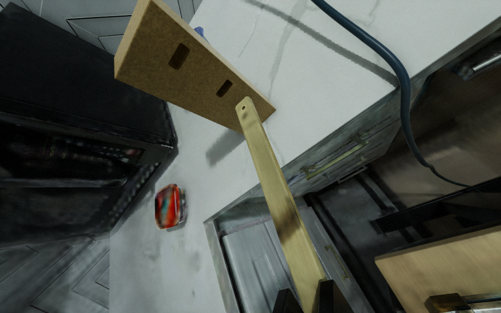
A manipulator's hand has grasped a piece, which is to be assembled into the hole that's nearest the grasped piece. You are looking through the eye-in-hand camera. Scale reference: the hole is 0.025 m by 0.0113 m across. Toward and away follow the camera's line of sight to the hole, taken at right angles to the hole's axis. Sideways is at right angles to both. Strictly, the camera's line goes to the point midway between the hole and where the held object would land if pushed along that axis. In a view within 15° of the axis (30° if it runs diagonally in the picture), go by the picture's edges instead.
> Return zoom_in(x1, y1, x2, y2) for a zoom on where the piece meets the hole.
zoom_in(200, 70, 300, 170)
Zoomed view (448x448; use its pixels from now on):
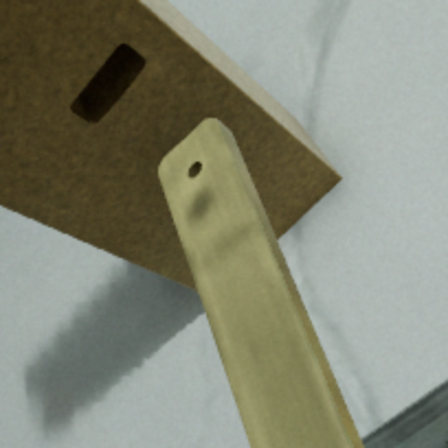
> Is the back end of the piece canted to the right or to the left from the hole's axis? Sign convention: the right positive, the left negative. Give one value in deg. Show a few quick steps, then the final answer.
Leading end at (192, 145)
50 mm back along its center line: (241, 274)
If it were straight, that would be at (273, 271)
The difference has a component of 28.9 px to the left
At about 4.18 px/mm, that's 28.9 / 4.18 = 6.9 mm
Its back end leans asin(6.9 / 50) = 8° that way, so its leading end points to the right
Final answer: -8
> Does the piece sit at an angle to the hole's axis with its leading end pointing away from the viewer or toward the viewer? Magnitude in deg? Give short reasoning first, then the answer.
If it were straight, the piece would be seen about 44° from end-on
It's seen about 39° from end-on
Its back end leans 44 - 39 = 5° toward the viewer, so its leading end points away from the viewer
Final answer: away, 5°
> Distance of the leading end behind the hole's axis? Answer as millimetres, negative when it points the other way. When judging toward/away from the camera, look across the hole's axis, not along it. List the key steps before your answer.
Leading end at (192, 145), hole at (108, 85)
Gap along the axis ≈ 29.8 mm
Pushed straight in, it lands at (152, 83)
Its miss has a component of 22.5 px away from the viewer
Scale that way ≈ 2.92 px/mm
Offset = 22.5 / 2.92 = 7.7 mm
Final answer: 7.7
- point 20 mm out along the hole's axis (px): (133, 127)
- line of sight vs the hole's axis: 38°
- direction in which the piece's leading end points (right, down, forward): [-0.26, -0.81, 0.53]
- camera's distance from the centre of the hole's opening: 22.3 cm
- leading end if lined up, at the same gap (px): (146, 149)
